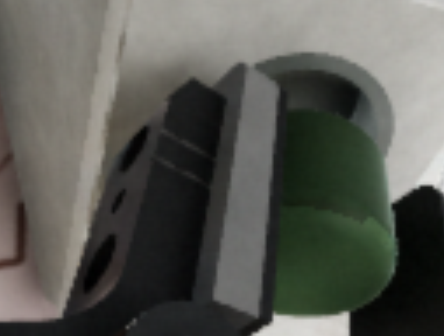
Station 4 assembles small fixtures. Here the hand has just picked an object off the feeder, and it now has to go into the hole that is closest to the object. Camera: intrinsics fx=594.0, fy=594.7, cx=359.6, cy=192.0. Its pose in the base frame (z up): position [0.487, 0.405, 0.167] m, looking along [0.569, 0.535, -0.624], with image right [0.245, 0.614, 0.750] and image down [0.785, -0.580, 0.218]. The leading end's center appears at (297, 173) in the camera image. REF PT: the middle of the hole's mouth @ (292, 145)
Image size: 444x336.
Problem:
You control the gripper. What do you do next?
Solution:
Swing the object's tail end 12° right and 3° away from the camera, pivoting on its leading end. Move the object 0.5 mm right and 1.5 mm towards the camera. Then guide it straight in.
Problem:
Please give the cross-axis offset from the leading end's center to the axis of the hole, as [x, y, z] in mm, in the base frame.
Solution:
[-1.4, 0.2, 0.8]
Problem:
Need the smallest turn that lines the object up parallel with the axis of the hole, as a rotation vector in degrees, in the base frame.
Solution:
[-11, 1, 5]
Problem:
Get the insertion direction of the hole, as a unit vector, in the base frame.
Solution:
[-0.30, 0.60, -0.74]
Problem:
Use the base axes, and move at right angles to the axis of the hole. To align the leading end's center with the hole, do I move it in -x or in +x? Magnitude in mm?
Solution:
-x, 1.4 mm
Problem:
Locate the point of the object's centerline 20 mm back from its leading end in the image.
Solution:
(295, 276)
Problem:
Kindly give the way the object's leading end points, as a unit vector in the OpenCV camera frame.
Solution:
[-0.05, -0.76, 0.65]
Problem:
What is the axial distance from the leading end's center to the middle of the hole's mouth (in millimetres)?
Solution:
5.1 mm
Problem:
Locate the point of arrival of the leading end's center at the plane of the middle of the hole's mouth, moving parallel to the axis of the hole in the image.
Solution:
(291, 152)
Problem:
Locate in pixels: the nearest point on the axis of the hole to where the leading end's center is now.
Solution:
(298, 167)
